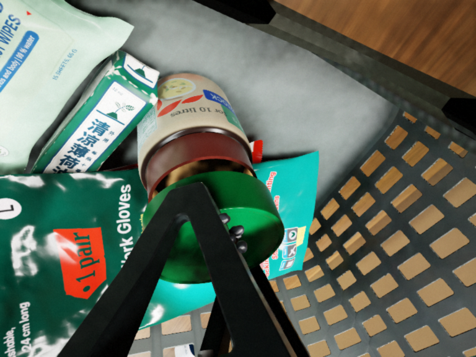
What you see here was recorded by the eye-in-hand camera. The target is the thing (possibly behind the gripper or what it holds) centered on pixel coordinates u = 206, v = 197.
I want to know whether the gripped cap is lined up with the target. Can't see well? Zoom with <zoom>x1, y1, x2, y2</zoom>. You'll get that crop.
<zoom>90, 100, 290, 300</zoom>
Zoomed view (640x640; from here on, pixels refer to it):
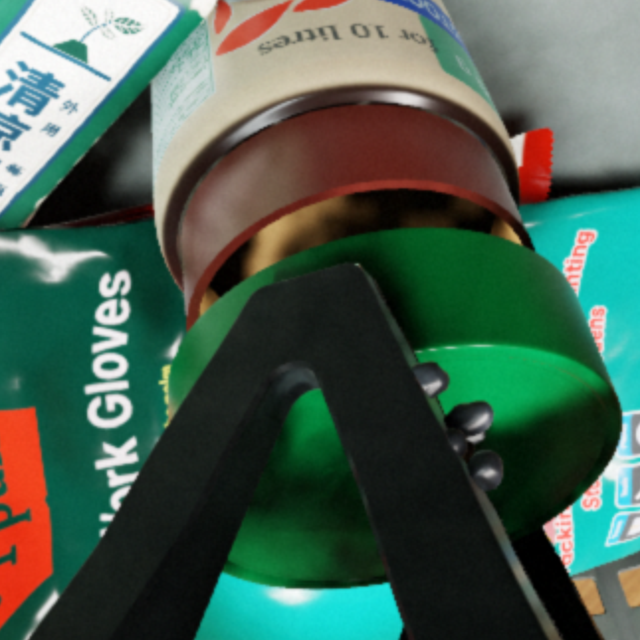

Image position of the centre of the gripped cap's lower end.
(386, 375)

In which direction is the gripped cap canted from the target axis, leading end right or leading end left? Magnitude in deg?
Right, 1.3°

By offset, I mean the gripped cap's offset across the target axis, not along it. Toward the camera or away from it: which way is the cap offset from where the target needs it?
Away

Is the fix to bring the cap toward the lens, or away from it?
Toward the lens, 3.5 mm.

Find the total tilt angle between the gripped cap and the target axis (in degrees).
1.3°
